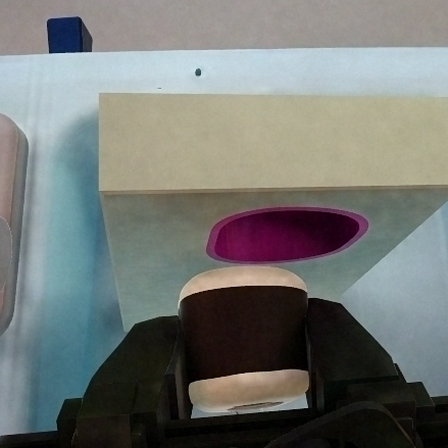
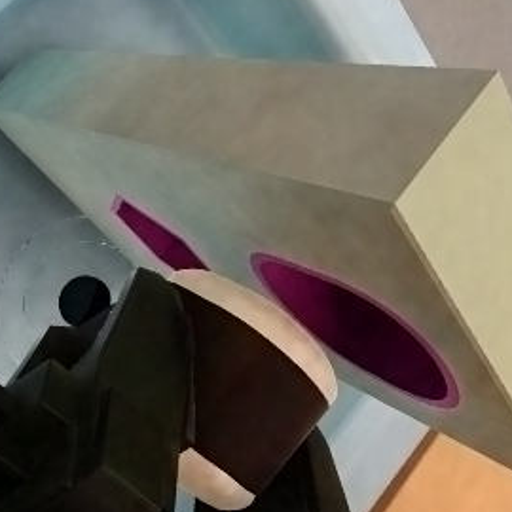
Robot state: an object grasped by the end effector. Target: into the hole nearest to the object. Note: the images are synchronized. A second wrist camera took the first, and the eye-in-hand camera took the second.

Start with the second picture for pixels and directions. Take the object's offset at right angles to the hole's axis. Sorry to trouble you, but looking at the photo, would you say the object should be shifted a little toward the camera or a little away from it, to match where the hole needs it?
away

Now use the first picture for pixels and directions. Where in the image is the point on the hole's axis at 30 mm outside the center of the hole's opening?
[295, 351]

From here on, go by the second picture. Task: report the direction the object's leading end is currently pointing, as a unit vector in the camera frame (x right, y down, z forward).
[0.61, -0.76, 0.23]

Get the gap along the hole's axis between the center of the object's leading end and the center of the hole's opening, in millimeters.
8 mm

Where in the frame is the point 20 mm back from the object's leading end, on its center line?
[201, 401]

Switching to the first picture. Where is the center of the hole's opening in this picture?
[284, 238]

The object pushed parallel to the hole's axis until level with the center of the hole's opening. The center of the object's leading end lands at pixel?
[235, 248]

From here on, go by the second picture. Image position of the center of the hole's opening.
[352, 331]

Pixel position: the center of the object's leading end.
[267, 316]

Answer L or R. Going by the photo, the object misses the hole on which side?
L

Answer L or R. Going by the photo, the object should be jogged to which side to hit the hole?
R

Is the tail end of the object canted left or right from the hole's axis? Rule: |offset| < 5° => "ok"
ok

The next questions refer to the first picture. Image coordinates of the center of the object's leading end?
[237, 278]

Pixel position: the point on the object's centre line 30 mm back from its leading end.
[247, 392]

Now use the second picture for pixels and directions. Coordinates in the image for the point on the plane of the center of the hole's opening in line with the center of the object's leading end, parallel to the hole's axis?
[294, 282]

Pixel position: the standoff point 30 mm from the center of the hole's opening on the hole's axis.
[255, 458]

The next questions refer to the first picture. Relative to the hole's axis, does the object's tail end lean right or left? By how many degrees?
right, 1°
